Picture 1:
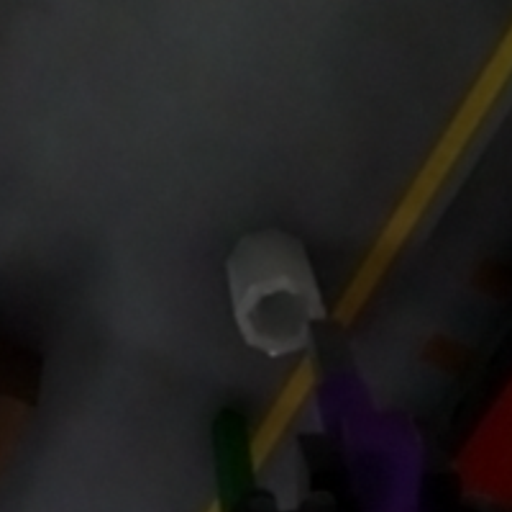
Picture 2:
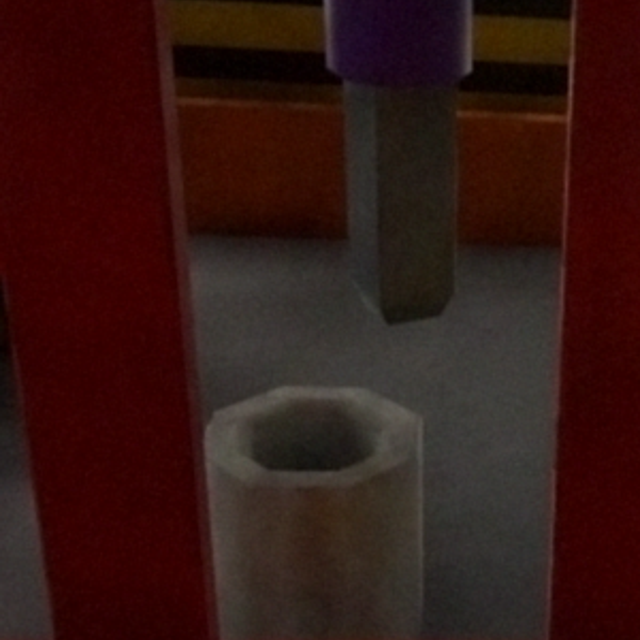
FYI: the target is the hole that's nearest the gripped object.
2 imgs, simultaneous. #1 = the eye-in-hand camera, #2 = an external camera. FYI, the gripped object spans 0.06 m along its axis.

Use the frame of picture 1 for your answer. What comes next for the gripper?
Move the gripped object 8.8 mm to the left and 5.0 mm away from the viewer. Then guide it straight in.
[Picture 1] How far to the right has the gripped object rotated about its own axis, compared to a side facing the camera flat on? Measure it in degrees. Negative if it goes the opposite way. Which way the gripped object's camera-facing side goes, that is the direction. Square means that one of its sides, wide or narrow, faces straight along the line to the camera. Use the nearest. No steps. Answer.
17
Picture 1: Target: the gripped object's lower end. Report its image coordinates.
(321, 327)
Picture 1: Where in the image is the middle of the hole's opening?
(280, 316)
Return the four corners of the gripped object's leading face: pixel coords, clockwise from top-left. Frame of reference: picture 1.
(307, 315), (336, 315), (335, 340), (306, 340)
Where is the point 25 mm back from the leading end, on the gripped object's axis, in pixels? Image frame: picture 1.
(343, 399)
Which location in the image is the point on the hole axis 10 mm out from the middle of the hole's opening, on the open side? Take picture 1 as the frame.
(287, 340)
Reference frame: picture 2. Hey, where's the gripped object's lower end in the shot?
(403, 312)
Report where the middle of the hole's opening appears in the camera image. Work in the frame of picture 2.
(312, 433)
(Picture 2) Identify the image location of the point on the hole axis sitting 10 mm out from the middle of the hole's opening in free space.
(309, 346)
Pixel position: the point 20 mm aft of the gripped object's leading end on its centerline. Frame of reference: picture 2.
(400, 114)
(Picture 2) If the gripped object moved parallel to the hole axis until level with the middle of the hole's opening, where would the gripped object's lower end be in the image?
(404, 449)
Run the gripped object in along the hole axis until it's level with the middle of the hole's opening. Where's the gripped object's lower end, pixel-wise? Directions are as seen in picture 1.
(309, 290)
